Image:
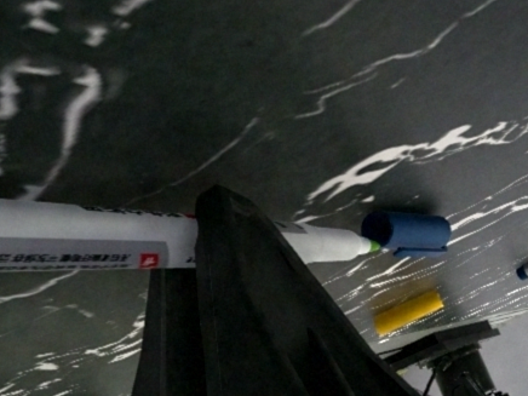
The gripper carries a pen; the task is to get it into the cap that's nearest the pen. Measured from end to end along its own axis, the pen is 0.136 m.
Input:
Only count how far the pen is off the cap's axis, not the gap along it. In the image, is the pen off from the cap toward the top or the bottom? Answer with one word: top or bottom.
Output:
bottom

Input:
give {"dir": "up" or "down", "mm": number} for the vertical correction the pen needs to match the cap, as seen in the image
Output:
{"dir": "up", "mm": 5}

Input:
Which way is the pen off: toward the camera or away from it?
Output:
Toward the camera, 2 mm.

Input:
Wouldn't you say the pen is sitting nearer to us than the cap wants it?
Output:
Yes

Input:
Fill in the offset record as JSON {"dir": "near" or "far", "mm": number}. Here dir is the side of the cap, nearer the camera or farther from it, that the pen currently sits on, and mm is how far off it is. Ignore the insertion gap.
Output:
{"dir": "near", "mm": 2}
